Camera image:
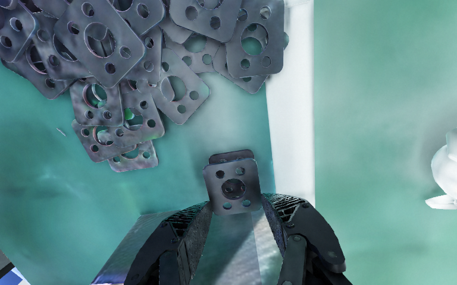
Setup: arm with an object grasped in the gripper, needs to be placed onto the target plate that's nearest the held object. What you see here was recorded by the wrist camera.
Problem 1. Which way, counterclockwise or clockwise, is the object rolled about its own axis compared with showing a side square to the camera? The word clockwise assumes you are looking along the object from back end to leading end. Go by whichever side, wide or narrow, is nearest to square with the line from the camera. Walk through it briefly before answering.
Across its leading end, its midline runs from (208, 191) to (259, 183)
Square to the camera, that would run from (207, 188) to (259, 187)
So it's rolled about 9° counterclockwise
Final answer: counterclockwise
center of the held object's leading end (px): (233, 187)
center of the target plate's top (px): (234, 175)
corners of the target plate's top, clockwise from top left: (206, 156), (253, 148), (259, 194), (217, 199)
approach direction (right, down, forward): [0.02, -0.32, 0.95]
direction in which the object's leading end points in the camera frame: [0.02, -0.31, 0.95]
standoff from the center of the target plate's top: 27.9 mm
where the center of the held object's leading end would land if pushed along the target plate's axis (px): (233, 173)
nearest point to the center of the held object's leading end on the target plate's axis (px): (234, 190)
